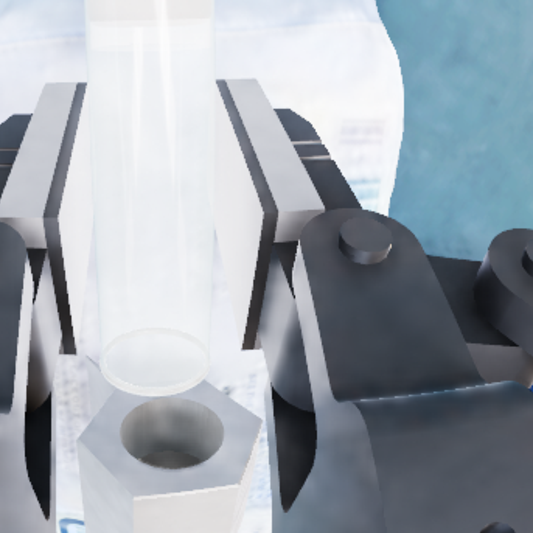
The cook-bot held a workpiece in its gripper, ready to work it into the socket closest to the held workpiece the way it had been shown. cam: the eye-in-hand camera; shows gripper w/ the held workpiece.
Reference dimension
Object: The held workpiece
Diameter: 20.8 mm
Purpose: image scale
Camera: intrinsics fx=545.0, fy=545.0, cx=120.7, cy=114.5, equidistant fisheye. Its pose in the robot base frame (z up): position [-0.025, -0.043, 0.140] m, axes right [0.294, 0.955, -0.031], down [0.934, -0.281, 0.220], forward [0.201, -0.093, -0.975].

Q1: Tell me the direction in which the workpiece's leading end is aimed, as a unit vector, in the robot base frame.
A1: [0.96, -0.26, 0.03]
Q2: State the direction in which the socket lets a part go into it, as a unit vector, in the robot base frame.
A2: [0.96, -0.28, 0.00]
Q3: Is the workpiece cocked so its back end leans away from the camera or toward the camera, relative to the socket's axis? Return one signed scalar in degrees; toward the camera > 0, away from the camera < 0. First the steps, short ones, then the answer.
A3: If it were straight, the workpiece would be seen about 51° from end-on
It's seen about 53° from end-on
Its back end leans 53 - 51 = 2° away from the camera, so its leading end points toward the camera
Answer: -2
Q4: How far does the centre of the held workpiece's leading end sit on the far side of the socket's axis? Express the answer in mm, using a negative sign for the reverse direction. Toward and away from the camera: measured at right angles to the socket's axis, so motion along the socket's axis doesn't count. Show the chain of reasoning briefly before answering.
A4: Leading end at [155, 362], socket at [172, 431]
Gap along the axis ≈ 24.1 mm
Pushed straight in, it lands at [153, 447]
Its miss has a component of 16.3 px toward the camera
Scale that way ≈ 3.22 px/mm
Offset = 16.3 / 3.22 = 5.1 mm
Answer: -5.1
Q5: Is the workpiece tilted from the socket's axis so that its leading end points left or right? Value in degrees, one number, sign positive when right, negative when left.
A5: 1
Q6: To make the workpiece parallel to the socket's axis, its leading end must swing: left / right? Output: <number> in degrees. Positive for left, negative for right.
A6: 1
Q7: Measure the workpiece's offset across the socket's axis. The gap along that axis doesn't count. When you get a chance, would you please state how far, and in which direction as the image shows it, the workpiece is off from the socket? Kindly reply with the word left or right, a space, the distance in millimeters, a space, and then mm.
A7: left 3.9 mm
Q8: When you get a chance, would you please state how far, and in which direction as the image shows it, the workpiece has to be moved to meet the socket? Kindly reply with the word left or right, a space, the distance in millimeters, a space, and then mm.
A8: right 3.9 mm
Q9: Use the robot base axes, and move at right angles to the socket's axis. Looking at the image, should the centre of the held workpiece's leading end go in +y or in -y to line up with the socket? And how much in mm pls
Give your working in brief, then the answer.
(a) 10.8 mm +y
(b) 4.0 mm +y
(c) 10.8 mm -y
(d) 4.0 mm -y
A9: Move right ≈ 3.9 mm, along [0.28, 0.96, 0.06]
Move away from the camera ≈ 5.1 mm, along [0.02, 0.06, -1.00]
y: 3.9 × 0.96 + 5.1 × 0.06 = 4.0 mm
Answer: b
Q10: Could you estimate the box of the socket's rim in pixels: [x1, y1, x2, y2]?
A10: [119, 397, 224, 469]
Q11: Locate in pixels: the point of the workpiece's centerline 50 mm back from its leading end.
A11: [151, 95]
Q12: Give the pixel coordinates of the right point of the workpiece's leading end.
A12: [210, 362]
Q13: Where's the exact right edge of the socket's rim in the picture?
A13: [224, 431]
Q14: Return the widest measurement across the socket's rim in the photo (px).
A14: 105 px
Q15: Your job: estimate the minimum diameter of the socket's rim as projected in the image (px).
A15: 71 px
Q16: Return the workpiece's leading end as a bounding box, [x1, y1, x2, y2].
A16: [99, 332, 211, 397]
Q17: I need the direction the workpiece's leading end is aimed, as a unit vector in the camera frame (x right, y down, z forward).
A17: [0.03, 0.98, 0.19]
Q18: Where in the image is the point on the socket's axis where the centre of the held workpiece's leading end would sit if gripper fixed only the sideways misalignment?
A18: [176, 346]
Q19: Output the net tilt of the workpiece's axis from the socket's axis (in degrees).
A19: 2 degrees
